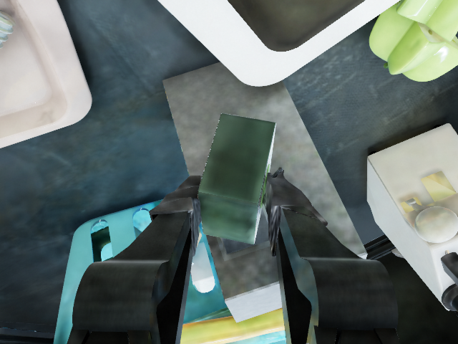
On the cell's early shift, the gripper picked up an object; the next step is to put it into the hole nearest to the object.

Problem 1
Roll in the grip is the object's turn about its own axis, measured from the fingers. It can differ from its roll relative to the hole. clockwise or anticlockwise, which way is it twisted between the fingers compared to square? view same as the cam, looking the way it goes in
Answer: clockwise
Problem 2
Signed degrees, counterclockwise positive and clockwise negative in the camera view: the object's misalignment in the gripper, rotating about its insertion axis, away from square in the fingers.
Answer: -12°
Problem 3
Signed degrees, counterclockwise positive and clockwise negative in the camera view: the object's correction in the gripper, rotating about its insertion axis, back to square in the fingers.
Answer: 12°
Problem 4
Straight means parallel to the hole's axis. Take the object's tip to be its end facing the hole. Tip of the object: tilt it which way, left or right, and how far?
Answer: 7° to the right
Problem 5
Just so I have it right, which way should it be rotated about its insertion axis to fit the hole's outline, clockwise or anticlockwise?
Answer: Anticlockwise
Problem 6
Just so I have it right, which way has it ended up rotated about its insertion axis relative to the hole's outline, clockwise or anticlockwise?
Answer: Clockwise
